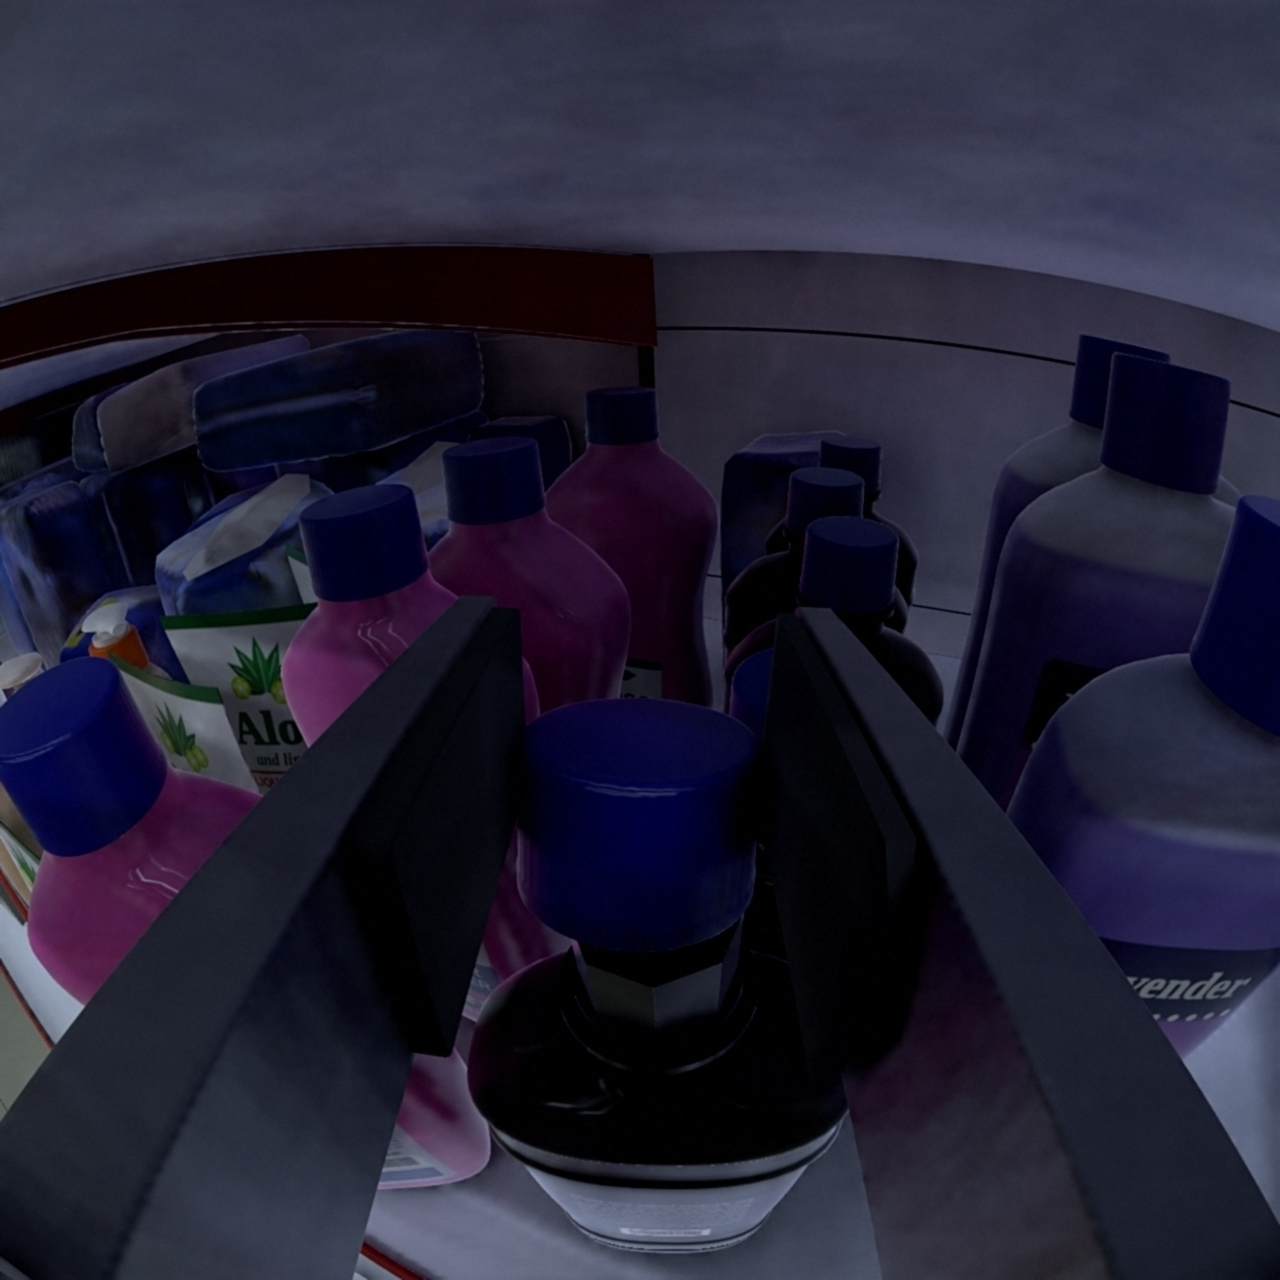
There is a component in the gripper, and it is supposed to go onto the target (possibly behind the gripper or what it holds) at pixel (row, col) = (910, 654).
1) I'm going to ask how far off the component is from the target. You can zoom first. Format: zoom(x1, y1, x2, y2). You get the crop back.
zoom(470, 700, 830, 1060)
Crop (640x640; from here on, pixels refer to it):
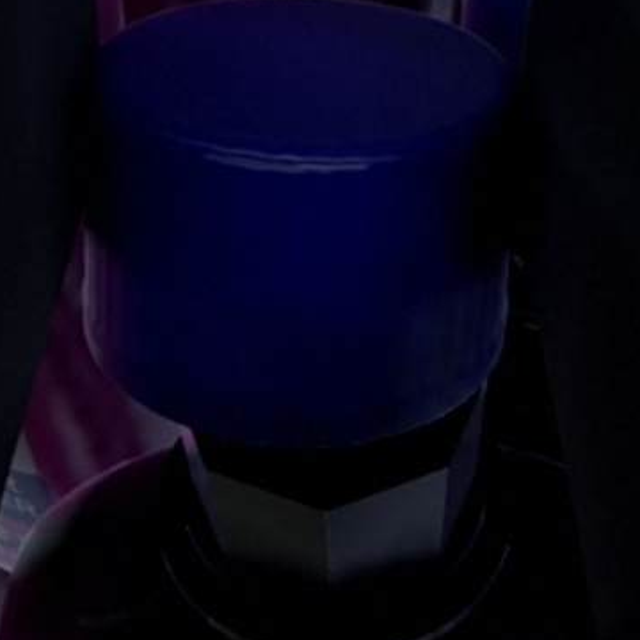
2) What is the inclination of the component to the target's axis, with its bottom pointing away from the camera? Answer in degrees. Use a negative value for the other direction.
-16.0
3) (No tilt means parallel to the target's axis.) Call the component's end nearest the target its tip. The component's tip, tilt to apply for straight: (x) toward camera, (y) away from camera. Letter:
y
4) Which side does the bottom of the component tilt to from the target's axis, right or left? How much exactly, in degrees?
Left, 5.0 degrees
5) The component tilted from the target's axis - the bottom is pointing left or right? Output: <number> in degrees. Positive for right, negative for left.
-5.0
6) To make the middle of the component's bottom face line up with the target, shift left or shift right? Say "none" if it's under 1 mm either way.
Right
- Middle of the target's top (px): x=328, y=374
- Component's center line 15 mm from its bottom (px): x=301, y=119
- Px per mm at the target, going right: 13.8
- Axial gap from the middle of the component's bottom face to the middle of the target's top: 7.4 mm
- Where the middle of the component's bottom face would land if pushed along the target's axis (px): x=299, y=379
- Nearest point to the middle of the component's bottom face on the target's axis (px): x=325, y=310
